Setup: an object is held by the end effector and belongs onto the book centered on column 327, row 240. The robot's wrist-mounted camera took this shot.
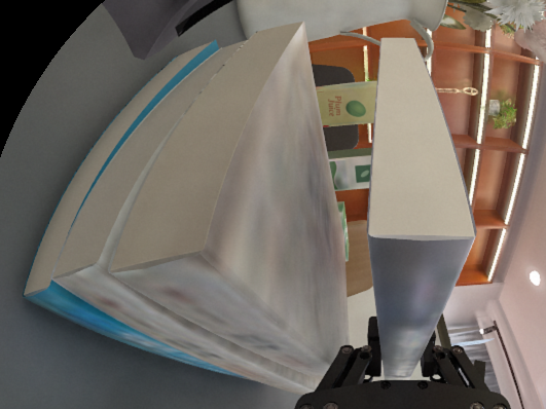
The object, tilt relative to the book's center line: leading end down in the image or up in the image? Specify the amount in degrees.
4 degrees up

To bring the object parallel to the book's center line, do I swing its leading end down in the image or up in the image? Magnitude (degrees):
4 degrees down

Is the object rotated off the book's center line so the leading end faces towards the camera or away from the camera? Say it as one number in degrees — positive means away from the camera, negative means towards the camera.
+5

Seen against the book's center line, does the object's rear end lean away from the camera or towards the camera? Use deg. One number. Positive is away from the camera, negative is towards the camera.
-5

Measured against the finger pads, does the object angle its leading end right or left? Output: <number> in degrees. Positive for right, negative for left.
-90

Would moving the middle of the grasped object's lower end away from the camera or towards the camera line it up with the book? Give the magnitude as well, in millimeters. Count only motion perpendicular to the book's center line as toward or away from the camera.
Hard to tell from this view: somewhere between 24 mm towards and 5 mm towards. A closer look or another angle would help.

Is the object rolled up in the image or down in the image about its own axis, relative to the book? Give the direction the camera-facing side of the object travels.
Up
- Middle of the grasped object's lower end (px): [383, 238]
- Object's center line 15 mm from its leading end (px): [405, 238]
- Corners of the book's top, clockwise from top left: [304, 19], [344, 239], [351, 380], [202, 252]
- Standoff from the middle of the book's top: 37 mm
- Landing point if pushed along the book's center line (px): [330, 242]
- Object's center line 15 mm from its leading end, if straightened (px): [405, 236]
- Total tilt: 6 degrees
